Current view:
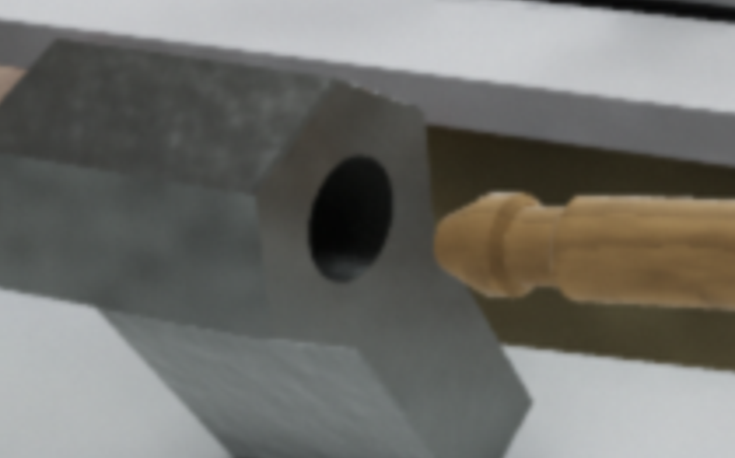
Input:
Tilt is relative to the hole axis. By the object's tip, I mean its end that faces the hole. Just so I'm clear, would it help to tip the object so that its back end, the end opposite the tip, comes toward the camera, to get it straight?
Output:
No
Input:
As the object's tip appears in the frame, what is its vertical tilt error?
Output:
Tip tilted down
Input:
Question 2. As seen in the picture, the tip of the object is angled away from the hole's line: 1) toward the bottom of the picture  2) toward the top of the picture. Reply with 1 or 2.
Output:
1
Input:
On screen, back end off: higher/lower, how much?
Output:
Higher, 6°
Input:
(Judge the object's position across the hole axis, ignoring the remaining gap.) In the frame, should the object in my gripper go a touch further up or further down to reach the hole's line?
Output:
up
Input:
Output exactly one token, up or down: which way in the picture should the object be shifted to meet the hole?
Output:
up
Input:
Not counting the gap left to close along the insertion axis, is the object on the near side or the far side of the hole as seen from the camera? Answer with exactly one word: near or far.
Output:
far
